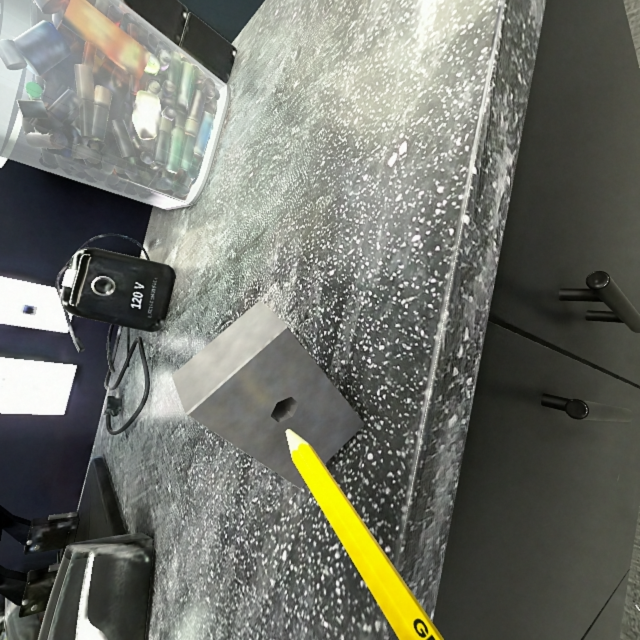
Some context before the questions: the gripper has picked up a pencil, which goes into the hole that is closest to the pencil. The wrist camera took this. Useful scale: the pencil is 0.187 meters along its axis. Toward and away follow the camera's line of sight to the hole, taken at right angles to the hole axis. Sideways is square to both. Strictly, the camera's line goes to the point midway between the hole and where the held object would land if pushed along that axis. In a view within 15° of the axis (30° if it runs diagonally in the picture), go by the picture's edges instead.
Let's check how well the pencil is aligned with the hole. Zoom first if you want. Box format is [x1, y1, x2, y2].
[210, 390, 340, 520]
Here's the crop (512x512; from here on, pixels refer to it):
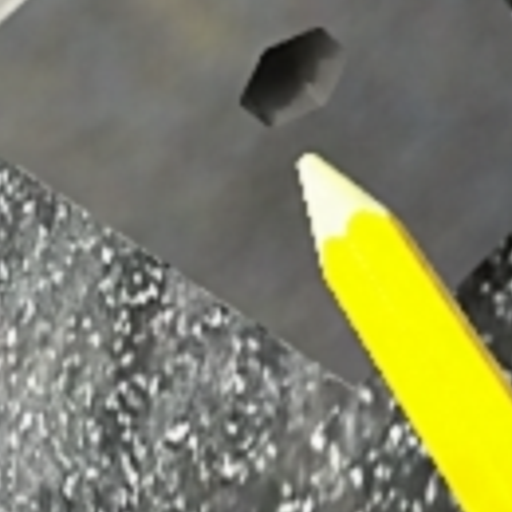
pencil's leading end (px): (306, 159)
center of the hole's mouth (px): (295, 78)
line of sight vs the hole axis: 48 degrees
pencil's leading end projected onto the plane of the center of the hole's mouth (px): (276, 116)
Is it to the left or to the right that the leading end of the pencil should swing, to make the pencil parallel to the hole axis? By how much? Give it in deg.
left, 1 degree
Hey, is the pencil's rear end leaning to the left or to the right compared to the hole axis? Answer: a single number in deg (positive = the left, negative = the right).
+1
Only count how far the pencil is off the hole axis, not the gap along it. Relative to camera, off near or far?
Far
